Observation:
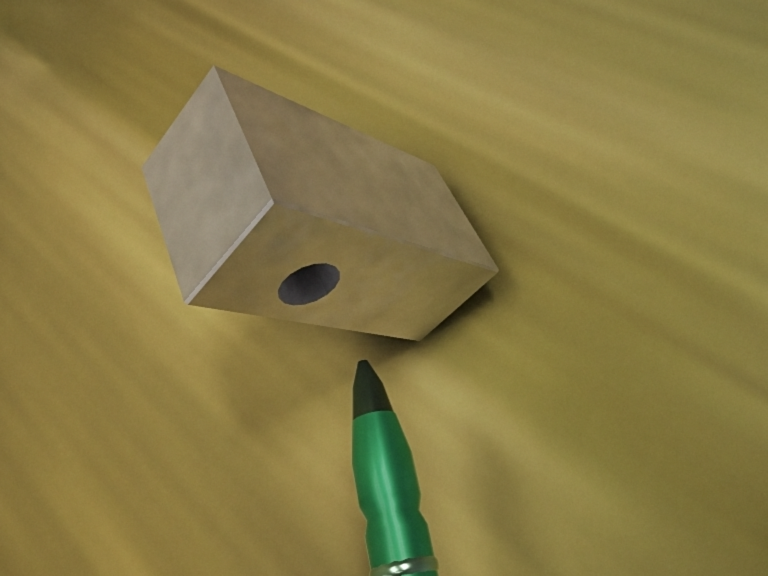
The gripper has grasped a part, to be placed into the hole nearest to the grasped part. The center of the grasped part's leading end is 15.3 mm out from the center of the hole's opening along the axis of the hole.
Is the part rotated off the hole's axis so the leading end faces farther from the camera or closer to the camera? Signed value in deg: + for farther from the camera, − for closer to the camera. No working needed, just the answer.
-4
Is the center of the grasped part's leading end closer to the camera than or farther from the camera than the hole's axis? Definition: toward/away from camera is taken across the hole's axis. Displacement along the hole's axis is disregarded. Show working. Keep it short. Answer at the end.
Leading end at x=362, y=361, hole at x=309, y=284
Gap along the axis ≈ 15.3 mm
Pushed straight in, it lands at x=327, y=284
Its miss has a component of 6.6 px farther from the camera
Scale that way ≈ 3.39 px/mm
Offset = 6.6 / 3.39 = 1.9 mm
So: farther
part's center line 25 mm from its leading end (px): x=396, y=531
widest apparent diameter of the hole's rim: 67 px
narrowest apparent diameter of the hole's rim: 36 px
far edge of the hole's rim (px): x=316, y=300
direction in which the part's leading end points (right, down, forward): [-0.20, -0.87, 0.45]
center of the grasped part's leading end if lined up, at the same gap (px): x=343, y=364
